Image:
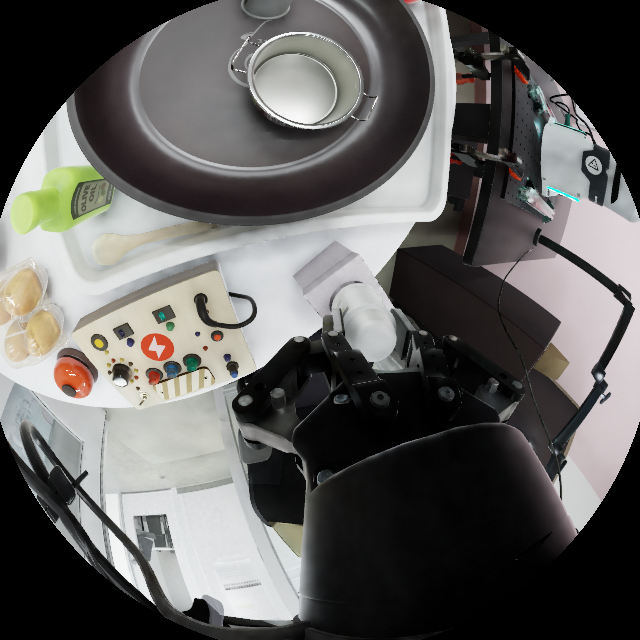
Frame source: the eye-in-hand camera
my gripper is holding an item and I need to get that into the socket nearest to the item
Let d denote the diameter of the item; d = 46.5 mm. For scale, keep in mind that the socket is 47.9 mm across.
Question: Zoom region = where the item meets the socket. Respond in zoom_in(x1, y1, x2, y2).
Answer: zoom_in(300, 230, 420, 350)
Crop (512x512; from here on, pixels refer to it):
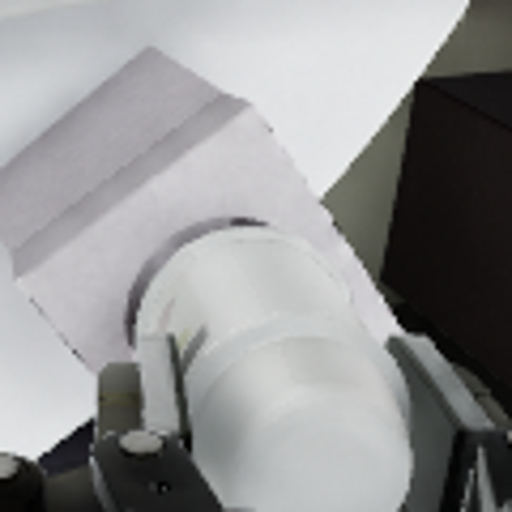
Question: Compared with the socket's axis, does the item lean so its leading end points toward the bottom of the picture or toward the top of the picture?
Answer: down
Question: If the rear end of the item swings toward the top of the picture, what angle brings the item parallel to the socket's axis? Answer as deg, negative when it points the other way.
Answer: -2
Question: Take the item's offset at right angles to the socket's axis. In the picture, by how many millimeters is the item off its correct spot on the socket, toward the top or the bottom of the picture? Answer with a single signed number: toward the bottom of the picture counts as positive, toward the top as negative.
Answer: -4.2 mm
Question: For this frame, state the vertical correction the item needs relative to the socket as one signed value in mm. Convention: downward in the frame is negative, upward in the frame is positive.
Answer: -4.2 mm
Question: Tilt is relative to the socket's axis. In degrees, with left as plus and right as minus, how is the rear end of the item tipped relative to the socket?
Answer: +6°
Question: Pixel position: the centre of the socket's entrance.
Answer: (227, 317)
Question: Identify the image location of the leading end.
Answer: (247, 336)
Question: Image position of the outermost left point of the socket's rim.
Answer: (125, 320)
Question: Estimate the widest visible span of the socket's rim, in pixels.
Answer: 205 px
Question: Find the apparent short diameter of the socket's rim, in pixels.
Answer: 188 px
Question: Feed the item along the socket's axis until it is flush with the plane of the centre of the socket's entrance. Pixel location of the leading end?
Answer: (217, 300)
